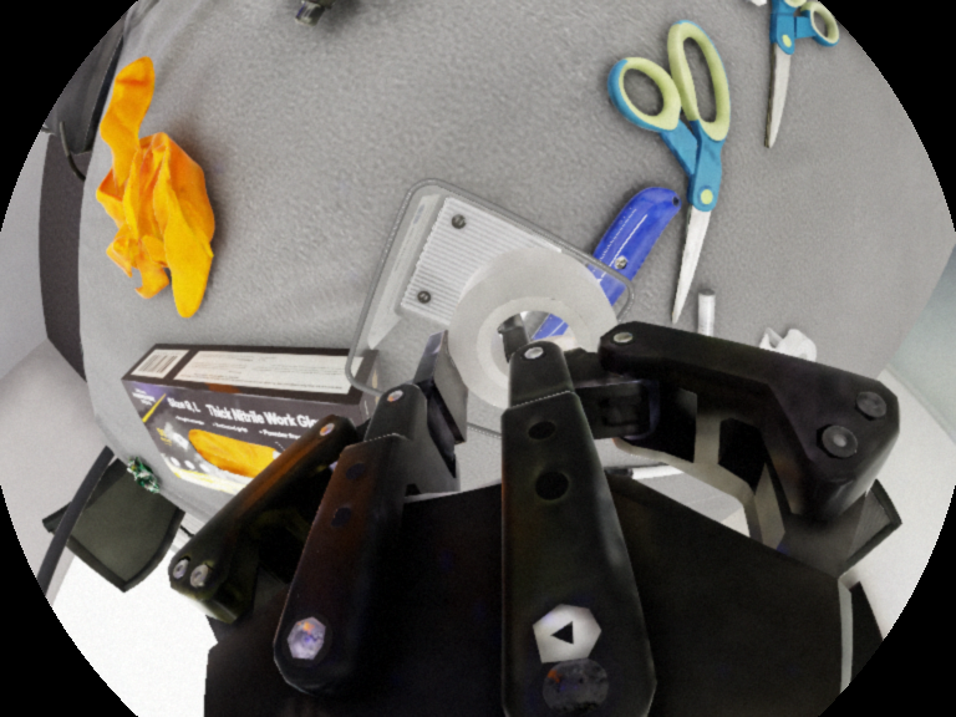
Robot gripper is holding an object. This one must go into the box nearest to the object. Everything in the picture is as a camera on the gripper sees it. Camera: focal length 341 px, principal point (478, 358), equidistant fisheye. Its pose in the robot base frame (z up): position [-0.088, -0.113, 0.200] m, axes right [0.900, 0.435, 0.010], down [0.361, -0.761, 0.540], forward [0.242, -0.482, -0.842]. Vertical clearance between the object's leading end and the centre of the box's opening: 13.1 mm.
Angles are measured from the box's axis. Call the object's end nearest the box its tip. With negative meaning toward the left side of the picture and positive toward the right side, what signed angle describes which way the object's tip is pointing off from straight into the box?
+7°
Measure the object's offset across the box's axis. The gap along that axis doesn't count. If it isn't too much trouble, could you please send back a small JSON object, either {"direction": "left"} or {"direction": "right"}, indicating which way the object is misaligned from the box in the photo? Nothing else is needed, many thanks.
{"direction": "right"}
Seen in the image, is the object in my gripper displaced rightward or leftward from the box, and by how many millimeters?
Rightward, 19.8 mm
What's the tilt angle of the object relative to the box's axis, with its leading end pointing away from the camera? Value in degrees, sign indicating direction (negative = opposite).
0
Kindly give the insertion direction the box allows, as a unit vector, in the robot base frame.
[0.00, 0.00, -1.00]
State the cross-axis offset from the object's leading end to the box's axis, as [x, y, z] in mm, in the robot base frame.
[-9.5, -20.3, 0.0]
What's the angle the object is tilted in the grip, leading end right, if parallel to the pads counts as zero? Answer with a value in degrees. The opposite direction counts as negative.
+9
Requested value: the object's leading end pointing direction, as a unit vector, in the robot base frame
[0.10, 0.08, -0.99]
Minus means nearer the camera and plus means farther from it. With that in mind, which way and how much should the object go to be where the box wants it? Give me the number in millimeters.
+10.6 mm
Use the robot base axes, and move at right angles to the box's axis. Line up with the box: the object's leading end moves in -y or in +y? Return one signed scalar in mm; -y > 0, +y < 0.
+20.3
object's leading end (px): (532, 321)
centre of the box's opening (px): (482, 337)
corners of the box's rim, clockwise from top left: (418, 177), (638, 291), (524, 444), (345, 381)
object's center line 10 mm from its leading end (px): (533, 335)
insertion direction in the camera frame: [-0.01, -0.54, 0.84]
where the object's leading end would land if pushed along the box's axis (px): (527, 306)
